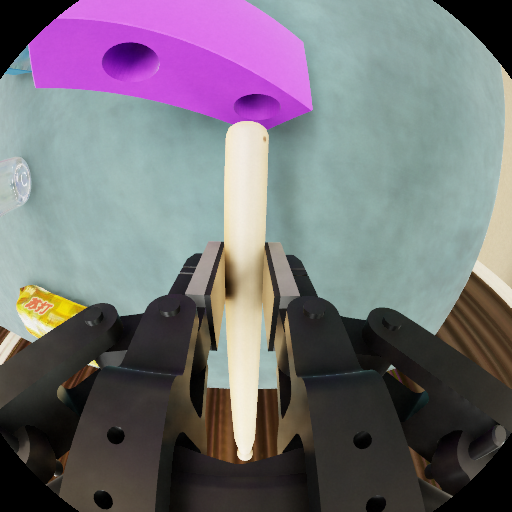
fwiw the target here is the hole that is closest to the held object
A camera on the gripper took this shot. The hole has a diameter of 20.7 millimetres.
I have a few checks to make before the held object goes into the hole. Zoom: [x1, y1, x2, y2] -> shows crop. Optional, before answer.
[130, 10, 380, 260]
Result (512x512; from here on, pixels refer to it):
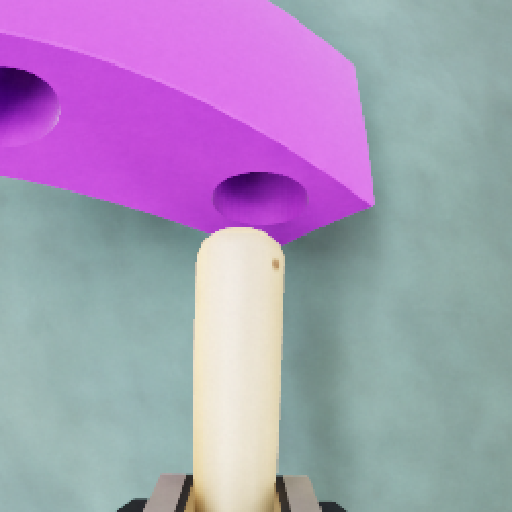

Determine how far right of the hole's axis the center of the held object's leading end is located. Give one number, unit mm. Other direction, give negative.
-3.6

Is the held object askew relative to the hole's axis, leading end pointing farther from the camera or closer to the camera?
Closer

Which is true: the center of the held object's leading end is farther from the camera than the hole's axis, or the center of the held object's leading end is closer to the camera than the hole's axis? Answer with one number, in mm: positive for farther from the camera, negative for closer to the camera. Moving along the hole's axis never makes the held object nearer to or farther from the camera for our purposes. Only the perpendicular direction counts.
-10.3
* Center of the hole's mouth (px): (260, 200)
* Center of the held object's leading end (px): (241, 232)
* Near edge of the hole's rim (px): (262, 171)
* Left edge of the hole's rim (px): (211, 200)
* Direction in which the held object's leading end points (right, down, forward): [0.03, -0.96, -0.27]
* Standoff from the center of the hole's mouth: 15.0 mm
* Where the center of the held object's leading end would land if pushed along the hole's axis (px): (243, 171)
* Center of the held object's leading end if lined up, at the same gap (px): (259, 258)
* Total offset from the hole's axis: 10.8 mm
